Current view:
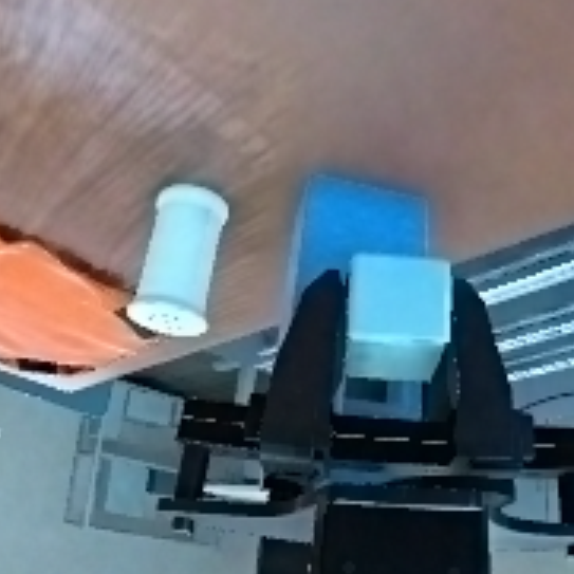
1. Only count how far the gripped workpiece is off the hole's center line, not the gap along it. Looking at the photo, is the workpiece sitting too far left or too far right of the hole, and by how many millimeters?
Too far right, 4.8 mm

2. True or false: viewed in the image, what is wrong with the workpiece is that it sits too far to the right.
True

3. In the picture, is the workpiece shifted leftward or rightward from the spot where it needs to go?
It's shifted rightward.

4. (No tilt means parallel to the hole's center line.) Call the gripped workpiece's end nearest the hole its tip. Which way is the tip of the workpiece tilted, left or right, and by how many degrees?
Right, 13 degrees

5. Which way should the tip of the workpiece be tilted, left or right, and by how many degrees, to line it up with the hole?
Left, 13 degrees

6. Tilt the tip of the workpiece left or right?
Left

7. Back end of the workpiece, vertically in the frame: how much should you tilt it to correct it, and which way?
6°, down

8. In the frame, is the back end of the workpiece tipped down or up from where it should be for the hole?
up

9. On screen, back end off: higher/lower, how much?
Higher, 6°
